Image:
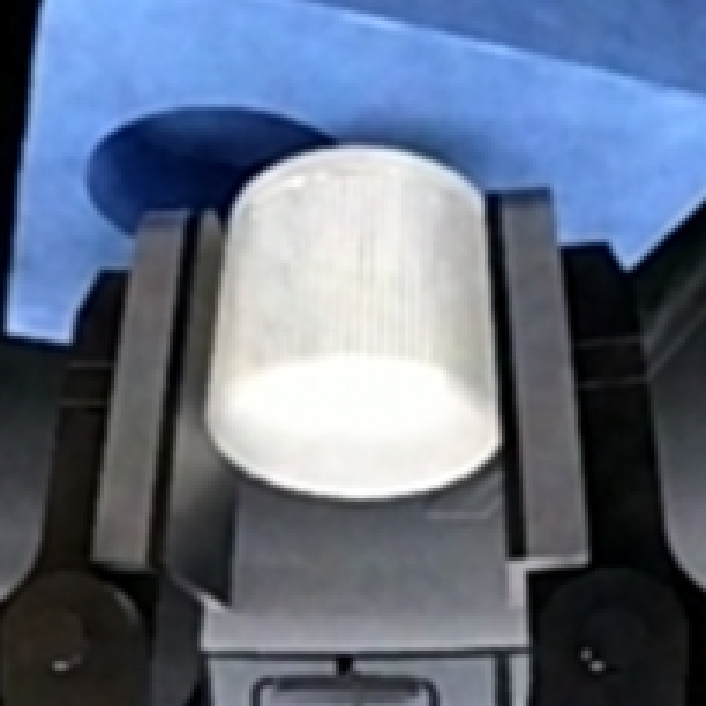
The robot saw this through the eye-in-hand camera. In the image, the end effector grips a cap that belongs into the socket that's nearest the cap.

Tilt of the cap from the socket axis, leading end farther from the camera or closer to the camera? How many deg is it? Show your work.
If it were straight, the cap would be seen about 59° from end-on
It's seen about 52° from end-on
Its tail end leans 59 - 52 = 7° closer to the camera, so its leading end points farther from the camera
Final answer: farther, 7 degrees
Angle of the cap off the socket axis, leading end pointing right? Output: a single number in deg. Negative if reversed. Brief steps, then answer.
Leading end at (361, 235)
20 mm back along its center line: (356, 394)
If it were straight, that would be at (363, 405)
The difference has a component of 8.8 px left
At about 10.0 px/mm, that's 8.8 / 10.0 = 0.9 mm
Its tail end leans asin(0.9 / 20) = 3° that way, so its leading end points right
Final answer: 3
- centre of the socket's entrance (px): (225, 193)
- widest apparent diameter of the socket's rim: 283 px
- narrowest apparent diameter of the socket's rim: 155 px
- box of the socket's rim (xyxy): [85, 106, 367, 262]
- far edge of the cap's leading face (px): (352, 309)
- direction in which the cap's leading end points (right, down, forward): [0.03, -0.73, 0.68]
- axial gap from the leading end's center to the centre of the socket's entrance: 5.5 mm
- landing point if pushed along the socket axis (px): (361, 193)
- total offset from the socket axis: 15.3 mm
